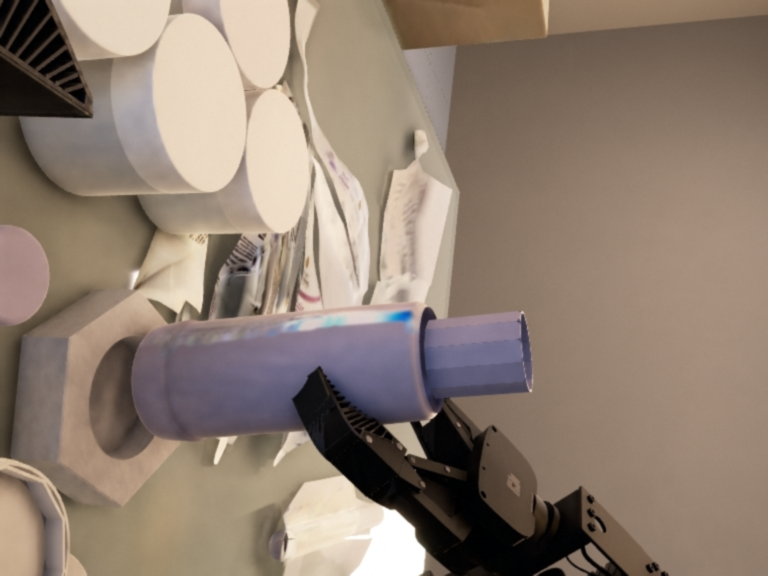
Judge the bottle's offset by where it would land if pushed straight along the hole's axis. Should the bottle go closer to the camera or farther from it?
Closer
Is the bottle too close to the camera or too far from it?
Too far
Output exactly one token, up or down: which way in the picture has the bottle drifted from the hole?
up
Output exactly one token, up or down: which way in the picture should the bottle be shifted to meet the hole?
down
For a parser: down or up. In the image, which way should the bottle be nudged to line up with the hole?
down
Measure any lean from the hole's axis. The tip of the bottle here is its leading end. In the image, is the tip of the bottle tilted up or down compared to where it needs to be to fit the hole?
down
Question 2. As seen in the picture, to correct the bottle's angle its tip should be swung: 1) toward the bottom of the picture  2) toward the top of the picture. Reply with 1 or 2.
2
